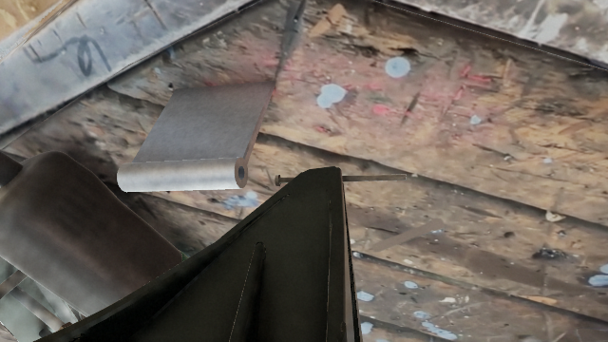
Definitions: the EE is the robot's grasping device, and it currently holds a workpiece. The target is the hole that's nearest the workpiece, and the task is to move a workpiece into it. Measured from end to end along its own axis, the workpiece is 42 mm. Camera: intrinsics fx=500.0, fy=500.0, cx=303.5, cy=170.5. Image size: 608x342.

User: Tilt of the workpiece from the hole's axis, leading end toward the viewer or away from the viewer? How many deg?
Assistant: Toward, 6.1°
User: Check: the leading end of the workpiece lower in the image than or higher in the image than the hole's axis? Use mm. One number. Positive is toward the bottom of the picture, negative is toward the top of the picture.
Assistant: 3.0
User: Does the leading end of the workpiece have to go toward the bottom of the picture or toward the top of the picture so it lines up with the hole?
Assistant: Up
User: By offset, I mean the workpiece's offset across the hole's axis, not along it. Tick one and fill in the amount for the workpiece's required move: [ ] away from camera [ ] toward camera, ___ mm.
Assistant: Away from camera, 3.0 mm
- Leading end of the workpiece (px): x=276, y=180
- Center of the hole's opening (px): x=241, y=172
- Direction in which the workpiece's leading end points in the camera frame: [-0.97, 0.03, 0.23]
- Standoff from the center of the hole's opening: 14.1 mm
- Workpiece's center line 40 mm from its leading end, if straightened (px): x=399, y=176
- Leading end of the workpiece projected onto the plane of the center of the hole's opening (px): x=237, y=181
